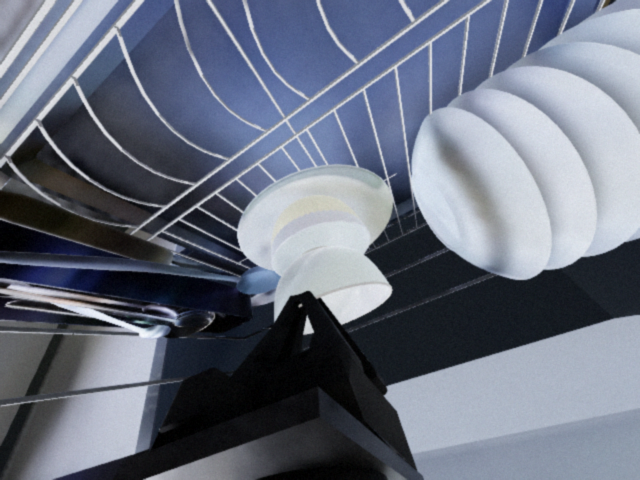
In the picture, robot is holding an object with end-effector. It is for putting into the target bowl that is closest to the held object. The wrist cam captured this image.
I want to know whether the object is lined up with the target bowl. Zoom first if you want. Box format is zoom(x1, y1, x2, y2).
zoom(200, 170, 390, 360)
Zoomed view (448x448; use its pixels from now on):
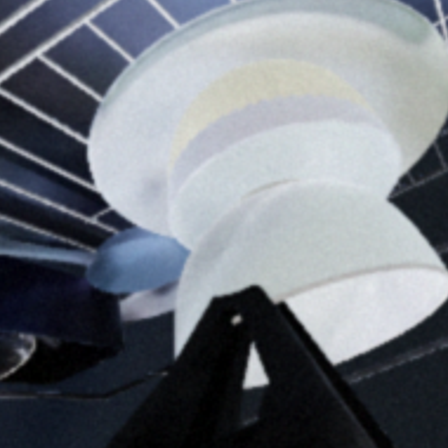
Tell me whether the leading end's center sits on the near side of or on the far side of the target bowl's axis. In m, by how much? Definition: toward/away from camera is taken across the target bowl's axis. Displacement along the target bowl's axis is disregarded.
Can't tell exactly from this view: probably between 0.0070 m to the near side and 0.0030 m to the far side. I'd look again from closer, or from another side.
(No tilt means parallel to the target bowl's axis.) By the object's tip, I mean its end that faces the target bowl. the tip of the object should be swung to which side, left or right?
right
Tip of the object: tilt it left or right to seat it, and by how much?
Right by 2°
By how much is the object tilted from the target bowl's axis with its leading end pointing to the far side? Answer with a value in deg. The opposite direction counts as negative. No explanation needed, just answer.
0
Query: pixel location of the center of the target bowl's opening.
(289, 200)
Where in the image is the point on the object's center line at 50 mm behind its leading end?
(310, 308)
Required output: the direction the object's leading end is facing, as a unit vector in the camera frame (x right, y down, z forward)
[-0.29, -0.77, 0.57]
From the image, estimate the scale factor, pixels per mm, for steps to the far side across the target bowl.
1.0
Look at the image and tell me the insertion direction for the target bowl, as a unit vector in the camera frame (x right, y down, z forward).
[-0.26, -0.78, 0.57]
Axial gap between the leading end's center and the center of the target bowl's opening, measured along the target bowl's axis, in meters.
0.0022 m
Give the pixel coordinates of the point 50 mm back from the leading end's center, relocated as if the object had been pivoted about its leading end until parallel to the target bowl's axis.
(306, 310)
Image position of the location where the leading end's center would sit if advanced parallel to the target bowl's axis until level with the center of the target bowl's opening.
(275, 206)
